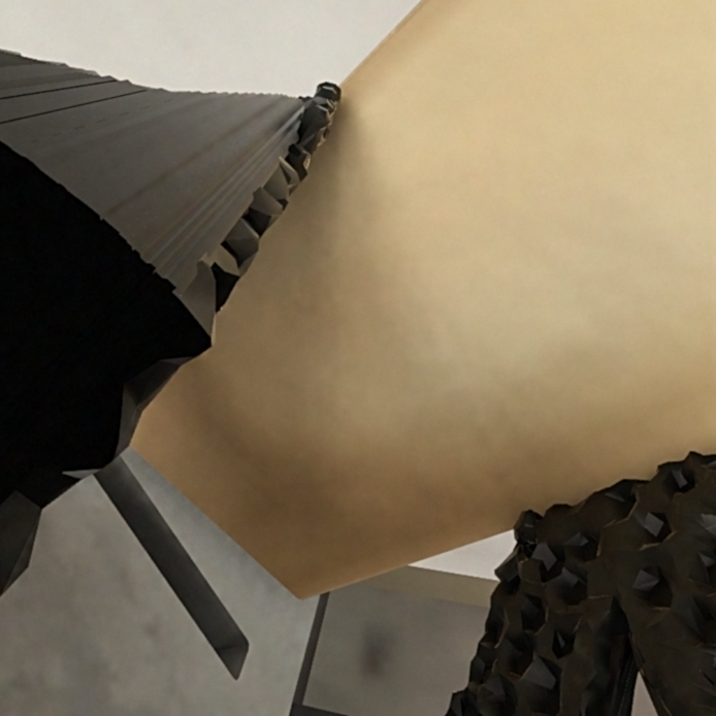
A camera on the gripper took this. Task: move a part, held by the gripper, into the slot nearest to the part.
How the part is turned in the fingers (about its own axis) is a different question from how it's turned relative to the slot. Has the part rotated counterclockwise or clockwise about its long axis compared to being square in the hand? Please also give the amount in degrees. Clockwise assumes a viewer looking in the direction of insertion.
1 degree counterclockwise
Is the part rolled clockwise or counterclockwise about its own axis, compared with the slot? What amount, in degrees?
7 degrees counterclockwise
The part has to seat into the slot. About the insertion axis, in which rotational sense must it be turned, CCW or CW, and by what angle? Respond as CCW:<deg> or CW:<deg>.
CW:7
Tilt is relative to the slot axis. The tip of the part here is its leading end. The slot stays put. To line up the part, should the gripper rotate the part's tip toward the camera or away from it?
Rotate the tip 13° toward the camera.
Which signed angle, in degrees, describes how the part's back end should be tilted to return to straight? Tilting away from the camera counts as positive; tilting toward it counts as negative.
+13°
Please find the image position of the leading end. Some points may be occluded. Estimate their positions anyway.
[185, 476]
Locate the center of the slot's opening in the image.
[153, 532]
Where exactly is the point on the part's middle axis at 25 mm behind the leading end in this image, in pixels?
[291, 409]
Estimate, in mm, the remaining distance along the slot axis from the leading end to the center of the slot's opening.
9 mm
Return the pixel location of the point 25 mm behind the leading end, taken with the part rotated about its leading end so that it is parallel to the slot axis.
[325, 420]
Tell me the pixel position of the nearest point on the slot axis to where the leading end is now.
[199, 516]
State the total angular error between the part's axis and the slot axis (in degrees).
14
